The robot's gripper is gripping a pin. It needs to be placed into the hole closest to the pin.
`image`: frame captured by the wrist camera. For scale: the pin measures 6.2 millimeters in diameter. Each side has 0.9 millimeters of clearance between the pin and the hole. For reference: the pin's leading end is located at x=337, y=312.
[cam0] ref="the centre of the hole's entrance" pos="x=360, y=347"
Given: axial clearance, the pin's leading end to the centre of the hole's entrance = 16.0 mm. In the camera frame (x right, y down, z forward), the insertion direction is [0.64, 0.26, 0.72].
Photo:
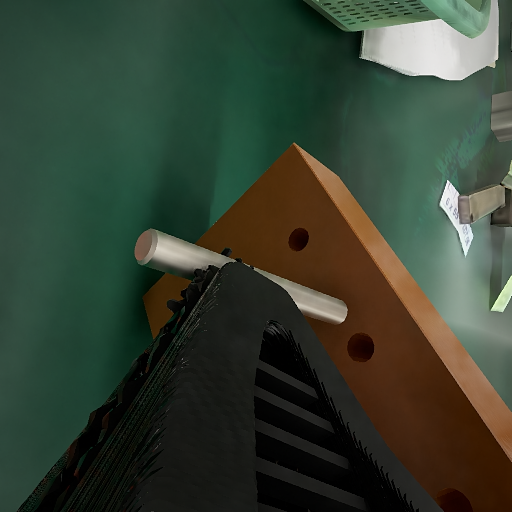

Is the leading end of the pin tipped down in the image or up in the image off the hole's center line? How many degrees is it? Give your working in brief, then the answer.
Leading end at x=337, y=312
50 mm back along its center line: x=168, y=254
If it were straight, that would be at x=179, y=260
The difference has a component of 4.0 px up in the image
At about 6.11 px/mm, that's 4.0 / 6.11 = 0.7 mm
Its rear end leans asin(0.7 / 50) = 1° that way, so its leading end points down in the image
Final answer: Down, 1°
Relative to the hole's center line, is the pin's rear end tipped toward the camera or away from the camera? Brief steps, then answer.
If it were straight, the pin would be seen about 32° from end-on
It's seen about 36° from end-on
Its rear end leans 36 - 32 = 4° away from the camera, so its leading end points toward the camera
Final answer: Away
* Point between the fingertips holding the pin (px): x=242, y=285
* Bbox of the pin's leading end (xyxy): [327, 300, 348, 325]
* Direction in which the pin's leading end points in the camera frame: [0.69, 0.28, 0.67]
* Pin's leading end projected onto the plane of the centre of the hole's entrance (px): x=368, y=322
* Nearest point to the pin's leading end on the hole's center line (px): x=329, y=340
